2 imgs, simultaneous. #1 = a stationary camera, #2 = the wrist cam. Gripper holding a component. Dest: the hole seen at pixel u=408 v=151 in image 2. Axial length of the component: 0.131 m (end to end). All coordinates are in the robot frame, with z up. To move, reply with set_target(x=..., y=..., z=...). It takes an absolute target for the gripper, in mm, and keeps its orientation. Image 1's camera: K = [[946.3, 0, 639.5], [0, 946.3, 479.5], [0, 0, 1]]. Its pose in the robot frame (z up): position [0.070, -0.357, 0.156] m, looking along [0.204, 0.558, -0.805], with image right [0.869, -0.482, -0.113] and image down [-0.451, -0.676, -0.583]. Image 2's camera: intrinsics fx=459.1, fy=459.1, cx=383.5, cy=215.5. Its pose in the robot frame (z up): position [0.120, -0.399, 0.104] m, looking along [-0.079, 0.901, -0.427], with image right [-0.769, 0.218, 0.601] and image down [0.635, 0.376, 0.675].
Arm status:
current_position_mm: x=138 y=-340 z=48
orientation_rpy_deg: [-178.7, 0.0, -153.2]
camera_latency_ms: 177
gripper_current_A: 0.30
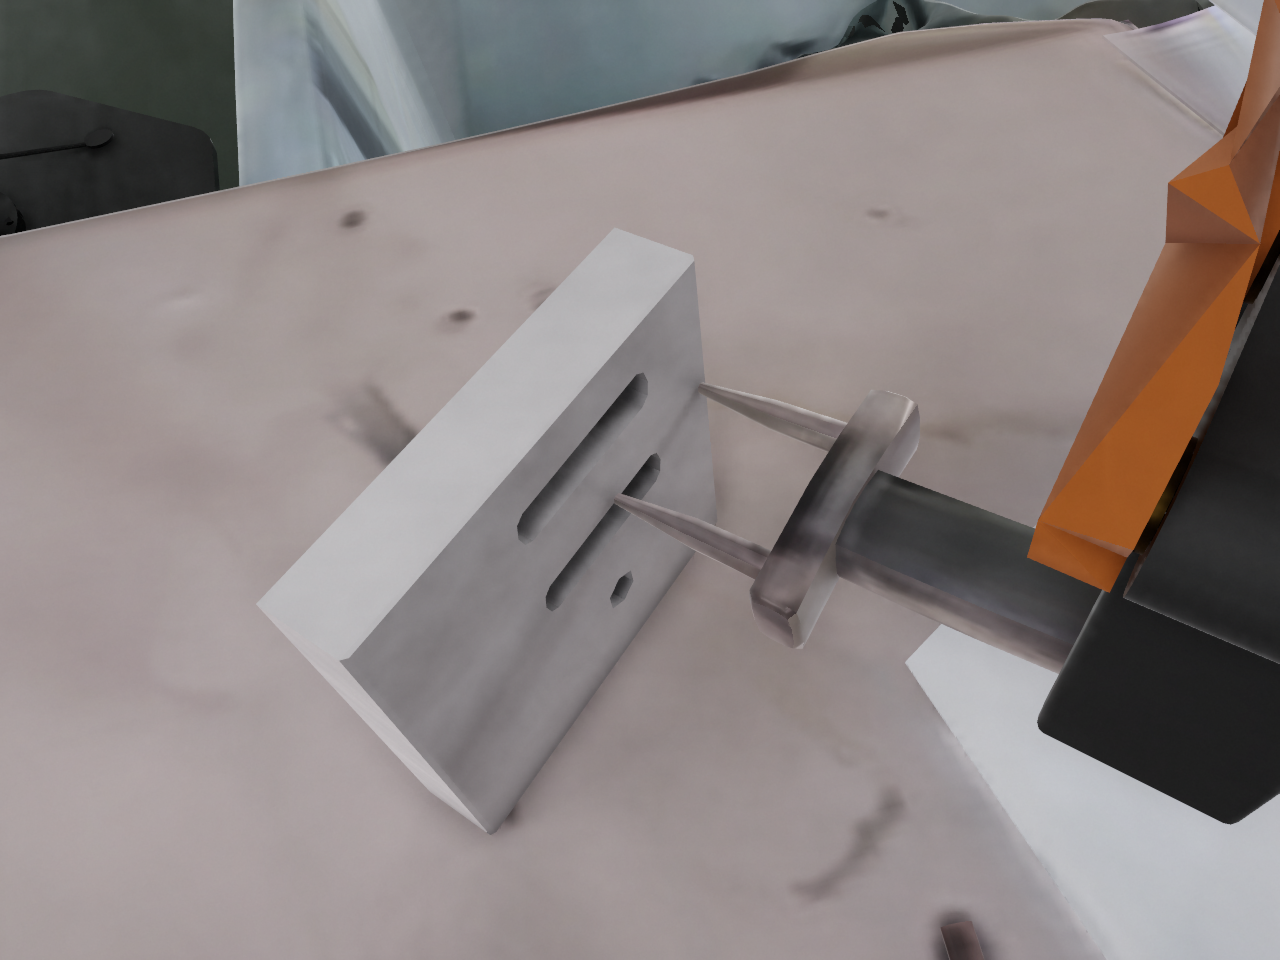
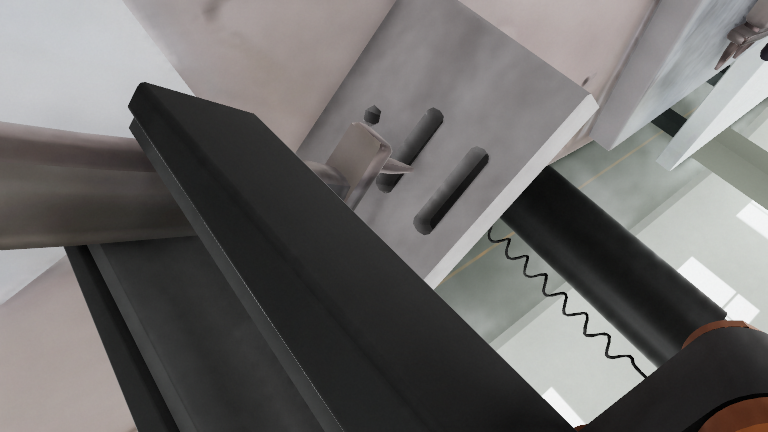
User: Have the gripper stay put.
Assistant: set_target(x=138, y=-340, z=48)
